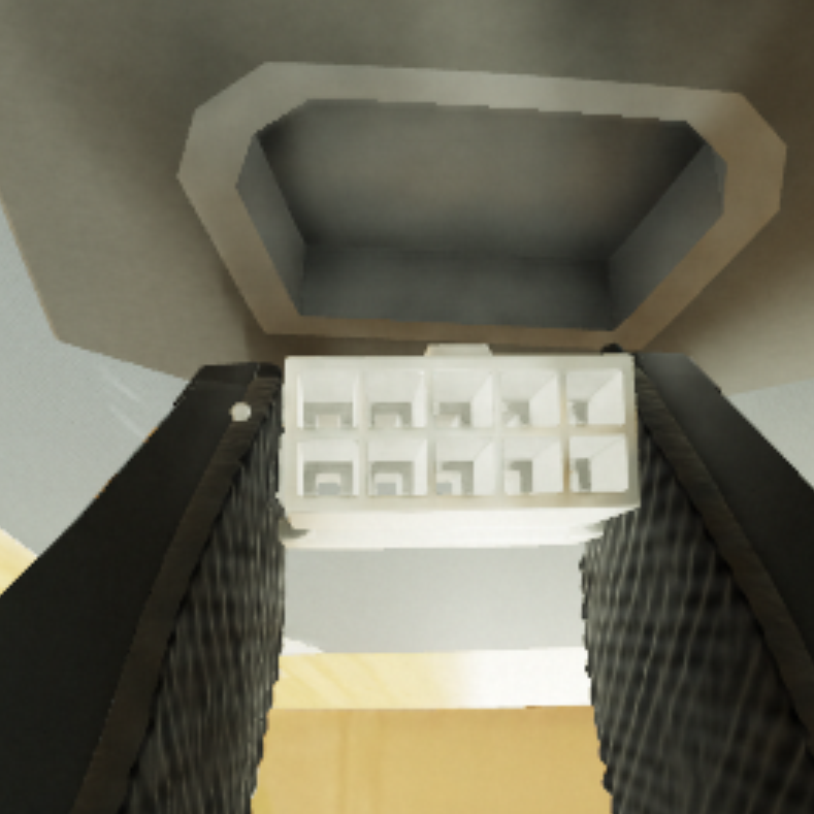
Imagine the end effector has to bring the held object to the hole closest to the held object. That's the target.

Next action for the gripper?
Swing the held object's rear end 15 degrees nearer to the camera, pivoting on its leading end. Shift the held object 3 mm to the right and 6 mm nearer to the camera. Then slide it straight in.
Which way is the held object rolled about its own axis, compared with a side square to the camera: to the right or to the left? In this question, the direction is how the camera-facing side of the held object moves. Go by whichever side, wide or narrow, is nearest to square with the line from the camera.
right
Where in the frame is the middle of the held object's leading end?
x=443, y=376
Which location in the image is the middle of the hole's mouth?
x=478, y=230
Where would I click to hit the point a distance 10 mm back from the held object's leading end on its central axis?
x=446, y=513
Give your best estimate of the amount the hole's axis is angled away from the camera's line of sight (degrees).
55 degrees
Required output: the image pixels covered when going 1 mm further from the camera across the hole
7.9
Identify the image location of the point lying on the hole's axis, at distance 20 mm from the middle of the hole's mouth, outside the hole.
x=482, y=489
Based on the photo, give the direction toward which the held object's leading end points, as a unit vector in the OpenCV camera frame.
[-0.01, -0.97, 0.24]
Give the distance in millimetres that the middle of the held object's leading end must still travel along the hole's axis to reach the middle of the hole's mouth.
9 mm
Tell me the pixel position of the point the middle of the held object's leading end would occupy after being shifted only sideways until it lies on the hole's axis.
x=481, y=336
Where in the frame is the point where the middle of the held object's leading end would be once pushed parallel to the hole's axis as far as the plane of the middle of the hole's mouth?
x=443, y=274
